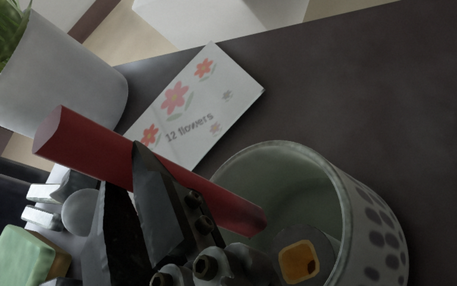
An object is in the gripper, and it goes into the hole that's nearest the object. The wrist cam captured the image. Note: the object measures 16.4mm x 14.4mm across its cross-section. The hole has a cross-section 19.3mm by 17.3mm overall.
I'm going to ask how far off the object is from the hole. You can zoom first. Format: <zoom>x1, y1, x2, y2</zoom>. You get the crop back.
<zoom>160, 86, 360, 286</zoom>
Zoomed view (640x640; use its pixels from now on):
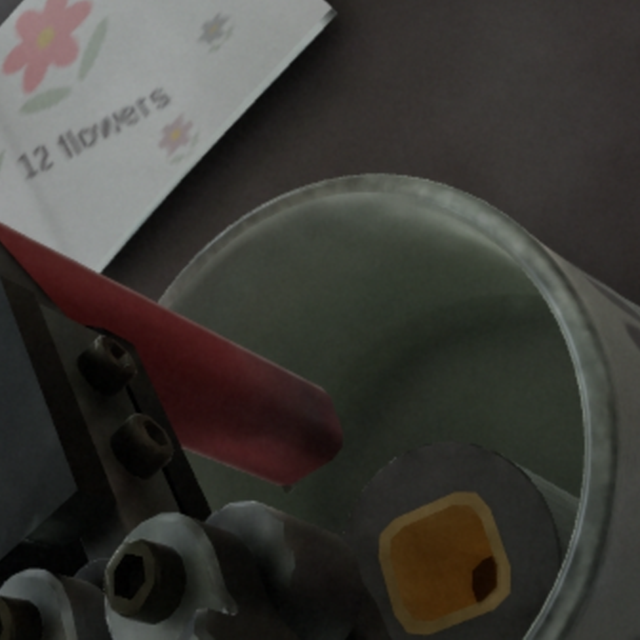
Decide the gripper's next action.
Turn the object 5 deg clockwise, as seen from its back end. Move the object 10.6 mm toward the bottom of the picture and 20.8 mm toward the viewer. Then slide it straight in.
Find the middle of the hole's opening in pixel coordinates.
(441, 562)
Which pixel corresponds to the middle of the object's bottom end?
(300, 436)
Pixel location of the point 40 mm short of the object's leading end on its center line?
(151, 369)
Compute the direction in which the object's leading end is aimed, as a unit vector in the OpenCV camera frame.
[0.62, 0.41, 0.67]
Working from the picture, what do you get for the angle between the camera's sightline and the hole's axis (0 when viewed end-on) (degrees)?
28 deg
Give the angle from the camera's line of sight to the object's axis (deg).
38 deg
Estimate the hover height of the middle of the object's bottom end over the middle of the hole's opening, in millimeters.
24.6 mm
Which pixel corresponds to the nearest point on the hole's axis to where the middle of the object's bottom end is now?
(372, 535)
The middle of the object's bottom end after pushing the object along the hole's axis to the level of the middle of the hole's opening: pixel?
(369, 468)
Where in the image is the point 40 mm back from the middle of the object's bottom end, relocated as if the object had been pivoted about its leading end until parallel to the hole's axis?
(157, 369)
